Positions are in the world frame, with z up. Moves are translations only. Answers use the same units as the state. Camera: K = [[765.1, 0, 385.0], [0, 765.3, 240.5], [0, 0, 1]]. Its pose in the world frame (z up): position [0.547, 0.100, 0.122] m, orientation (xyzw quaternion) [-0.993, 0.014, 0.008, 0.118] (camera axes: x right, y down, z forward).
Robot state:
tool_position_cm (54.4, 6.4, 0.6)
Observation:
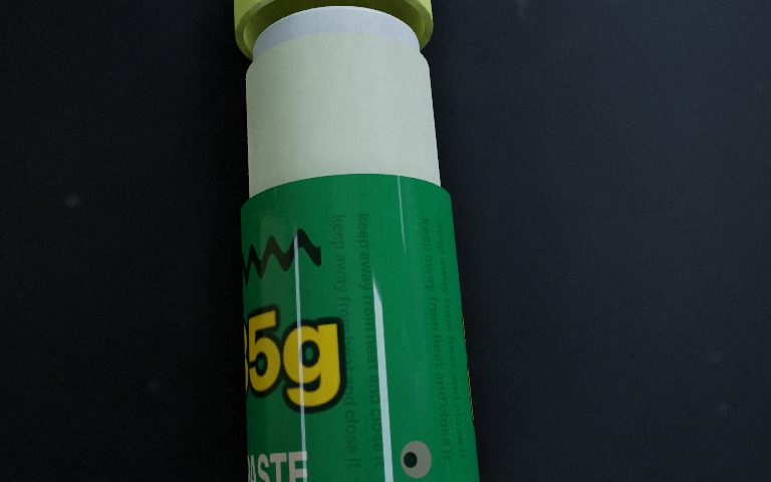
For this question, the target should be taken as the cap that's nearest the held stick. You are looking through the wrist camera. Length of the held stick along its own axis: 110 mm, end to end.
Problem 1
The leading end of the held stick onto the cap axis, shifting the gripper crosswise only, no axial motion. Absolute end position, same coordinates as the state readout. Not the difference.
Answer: (54.4, 6.4, 0.4)
